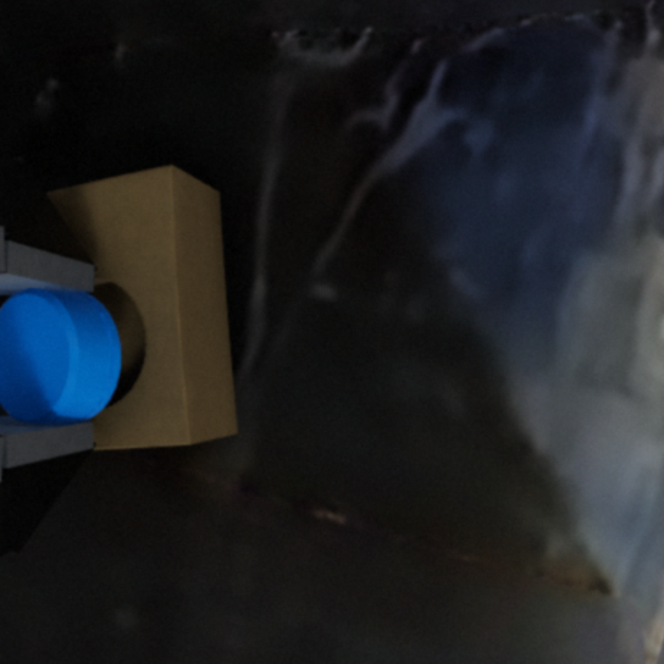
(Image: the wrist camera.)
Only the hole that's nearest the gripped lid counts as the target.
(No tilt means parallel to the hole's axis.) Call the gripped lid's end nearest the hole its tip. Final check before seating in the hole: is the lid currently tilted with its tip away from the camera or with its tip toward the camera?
It is tilted with its tip 8.5° toward the camera.

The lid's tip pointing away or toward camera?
toward

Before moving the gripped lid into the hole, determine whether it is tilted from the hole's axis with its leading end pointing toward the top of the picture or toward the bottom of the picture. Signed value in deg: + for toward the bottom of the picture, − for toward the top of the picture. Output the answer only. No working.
-1.6

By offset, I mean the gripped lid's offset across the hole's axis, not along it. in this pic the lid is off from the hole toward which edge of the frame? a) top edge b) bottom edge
b
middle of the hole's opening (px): (89, 344)
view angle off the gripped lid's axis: 42.9 degrees
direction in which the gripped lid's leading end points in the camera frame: [0.31, 0.01, 0.95]
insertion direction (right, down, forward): [0.17, 0.03, 0.99]
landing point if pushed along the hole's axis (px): (89, 356)
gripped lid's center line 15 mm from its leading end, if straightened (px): (34, 355)
